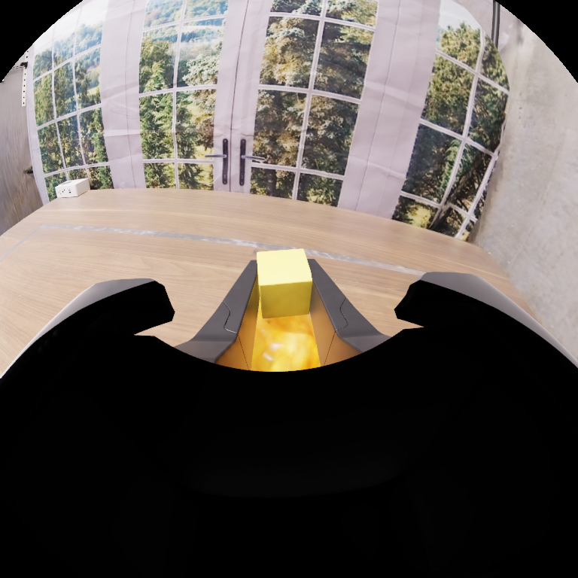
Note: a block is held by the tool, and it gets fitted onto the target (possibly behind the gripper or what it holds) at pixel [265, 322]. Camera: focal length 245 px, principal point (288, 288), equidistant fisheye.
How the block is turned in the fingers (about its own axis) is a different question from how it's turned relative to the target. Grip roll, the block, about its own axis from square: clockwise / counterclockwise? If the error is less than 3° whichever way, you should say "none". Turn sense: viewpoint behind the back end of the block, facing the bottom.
Counterclockwise
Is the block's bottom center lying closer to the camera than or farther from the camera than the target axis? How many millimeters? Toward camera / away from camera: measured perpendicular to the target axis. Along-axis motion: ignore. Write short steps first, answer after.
Bottom at (283, 299), target at (265, 322)
Gap along the axis ≈ 10.6 mm
Pushed straight on, it lands at (281, 313)
Its miss has a component of 11.0 px farther from the camera
Scale that way ≈ 1.29 px/mm
Offset = 11.0 / 1.29 = 8.5 mm
So: 8.5 mm farther
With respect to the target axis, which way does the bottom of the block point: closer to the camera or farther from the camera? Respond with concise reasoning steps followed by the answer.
If it were straight, the block would be seen about 48° from end-on
It's seen about 42° from end-on
Its back end leans 48 - 42 = 6° closer to the camera, so its bottom points farther from the camera
So: Farther
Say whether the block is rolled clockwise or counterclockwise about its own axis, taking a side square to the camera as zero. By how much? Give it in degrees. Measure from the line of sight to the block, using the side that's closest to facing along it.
7° counterclockwise
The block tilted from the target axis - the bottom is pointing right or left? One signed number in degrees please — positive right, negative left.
6
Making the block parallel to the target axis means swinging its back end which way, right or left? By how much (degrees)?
6° right
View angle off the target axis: 42°
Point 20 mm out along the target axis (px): (268, 295)
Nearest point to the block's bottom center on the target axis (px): (266, 308)
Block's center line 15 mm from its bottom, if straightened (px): (286, 277)
